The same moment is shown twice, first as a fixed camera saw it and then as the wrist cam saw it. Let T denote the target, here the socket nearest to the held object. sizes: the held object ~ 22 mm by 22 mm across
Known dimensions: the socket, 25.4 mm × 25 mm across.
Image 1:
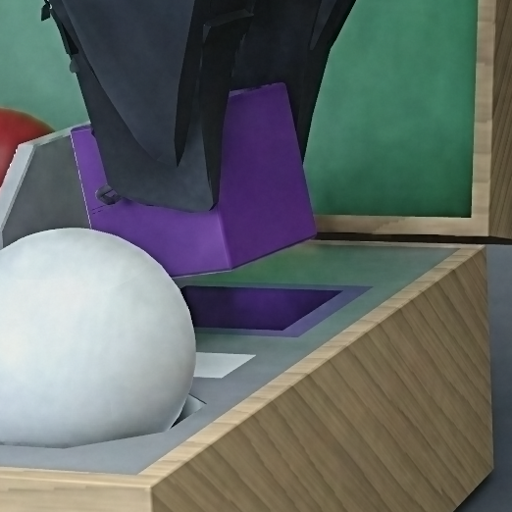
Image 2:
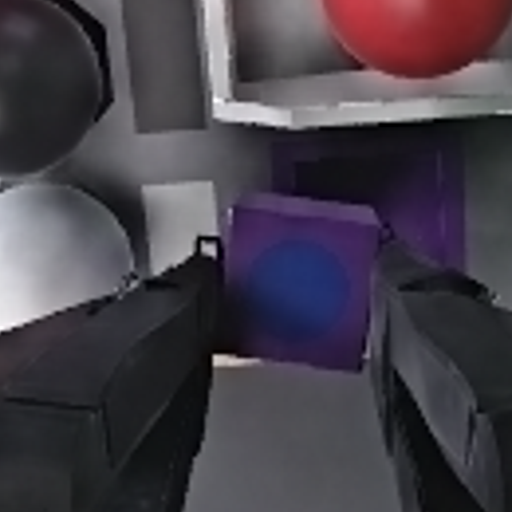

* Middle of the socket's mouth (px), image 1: (232, 307)
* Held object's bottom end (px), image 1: (211, 262)
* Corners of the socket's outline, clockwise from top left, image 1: (114, 323), (189, 285), (345, 290), (280, 331)
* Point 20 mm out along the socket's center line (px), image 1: (225, 169)
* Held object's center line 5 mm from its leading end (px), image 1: (204, 226)
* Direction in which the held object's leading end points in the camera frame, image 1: [0.20, 0.98, 0.08]
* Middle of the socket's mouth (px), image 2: (370, 227)
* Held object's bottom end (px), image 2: (298, 264)
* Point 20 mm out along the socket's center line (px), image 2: (376, 268)
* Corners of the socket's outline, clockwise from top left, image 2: (291, 160), (443, 152), (446, 293), (299, 299)
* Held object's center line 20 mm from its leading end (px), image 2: (297, 288)
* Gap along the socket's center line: 9 mm
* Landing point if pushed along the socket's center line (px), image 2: (299, 246)
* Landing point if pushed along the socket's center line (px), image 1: (215, 327)
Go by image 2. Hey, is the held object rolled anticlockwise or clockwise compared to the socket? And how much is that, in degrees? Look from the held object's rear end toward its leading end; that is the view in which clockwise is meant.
Clockwise, 11°
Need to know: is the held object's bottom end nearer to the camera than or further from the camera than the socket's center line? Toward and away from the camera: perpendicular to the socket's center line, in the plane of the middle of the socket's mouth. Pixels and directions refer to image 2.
Further
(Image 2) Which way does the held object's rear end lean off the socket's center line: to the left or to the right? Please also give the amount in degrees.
Right, 1°
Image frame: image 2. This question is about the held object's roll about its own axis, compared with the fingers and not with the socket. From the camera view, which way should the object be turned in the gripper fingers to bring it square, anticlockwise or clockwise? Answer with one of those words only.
anticlockwise
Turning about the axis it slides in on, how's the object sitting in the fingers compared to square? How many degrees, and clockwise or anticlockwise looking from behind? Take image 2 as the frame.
7 degrees clockwise
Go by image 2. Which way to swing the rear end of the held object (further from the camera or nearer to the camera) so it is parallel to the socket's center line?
Further
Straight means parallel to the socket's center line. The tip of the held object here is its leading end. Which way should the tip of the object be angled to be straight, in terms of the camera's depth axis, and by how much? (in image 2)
Toward the camera, 10°
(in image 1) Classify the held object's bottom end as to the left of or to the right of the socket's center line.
Left
